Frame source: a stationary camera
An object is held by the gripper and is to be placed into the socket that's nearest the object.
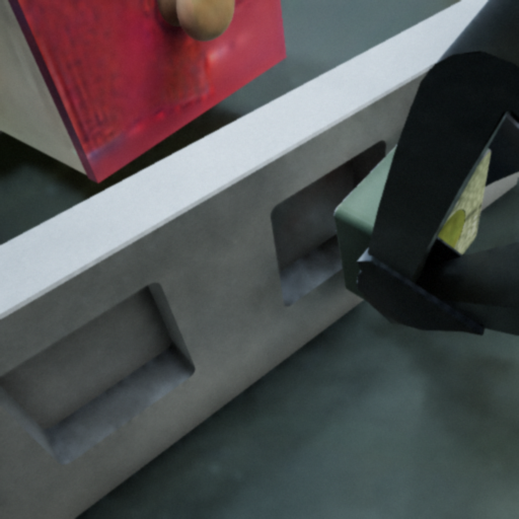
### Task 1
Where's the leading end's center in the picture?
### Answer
(380, 210)
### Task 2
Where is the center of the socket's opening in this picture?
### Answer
(333, 227)
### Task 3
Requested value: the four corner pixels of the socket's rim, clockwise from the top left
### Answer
(269, 209), (386, 136), (380, 241), (284, 309)
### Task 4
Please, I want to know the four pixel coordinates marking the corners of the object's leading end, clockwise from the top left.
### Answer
(420, 118), (417, 209), (344, 291), (332, 210)
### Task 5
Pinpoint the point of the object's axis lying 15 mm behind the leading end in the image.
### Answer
(427, 233)
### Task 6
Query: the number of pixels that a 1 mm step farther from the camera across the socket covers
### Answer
1.9
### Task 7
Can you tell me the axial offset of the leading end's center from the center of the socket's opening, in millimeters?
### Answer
5.3
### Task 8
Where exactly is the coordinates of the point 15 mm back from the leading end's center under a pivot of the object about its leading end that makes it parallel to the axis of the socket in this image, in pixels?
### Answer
(422, 236)
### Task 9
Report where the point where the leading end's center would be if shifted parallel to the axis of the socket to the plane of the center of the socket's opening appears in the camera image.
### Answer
(366, 201)
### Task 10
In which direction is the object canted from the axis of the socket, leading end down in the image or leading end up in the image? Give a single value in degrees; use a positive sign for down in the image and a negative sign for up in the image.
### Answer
6
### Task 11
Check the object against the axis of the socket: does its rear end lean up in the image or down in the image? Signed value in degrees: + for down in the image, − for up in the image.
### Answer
-6
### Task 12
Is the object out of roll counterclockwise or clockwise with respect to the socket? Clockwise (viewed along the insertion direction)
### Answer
Counterclockwise
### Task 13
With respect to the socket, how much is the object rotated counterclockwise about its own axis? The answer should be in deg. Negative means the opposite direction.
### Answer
8
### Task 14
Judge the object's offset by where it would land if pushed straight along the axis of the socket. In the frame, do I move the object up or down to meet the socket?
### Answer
down
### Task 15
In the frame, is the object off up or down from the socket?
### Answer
up
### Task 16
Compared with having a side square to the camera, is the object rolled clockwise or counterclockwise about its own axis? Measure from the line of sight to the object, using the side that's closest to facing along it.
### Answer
Clockwise
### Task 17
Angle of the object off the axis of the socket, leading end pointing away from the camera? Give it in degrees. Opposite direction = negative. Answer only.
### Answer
-6
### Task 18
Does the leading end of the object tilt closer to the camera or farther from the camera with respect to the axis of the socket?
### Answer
Closer
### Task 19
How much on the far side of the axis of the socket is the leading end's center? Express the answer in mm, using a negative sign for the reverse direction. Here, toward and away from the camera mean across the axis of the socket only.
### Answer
7.0
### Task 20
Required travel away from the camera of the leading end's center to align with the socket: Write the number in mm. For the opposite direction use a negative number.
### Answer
-7.0
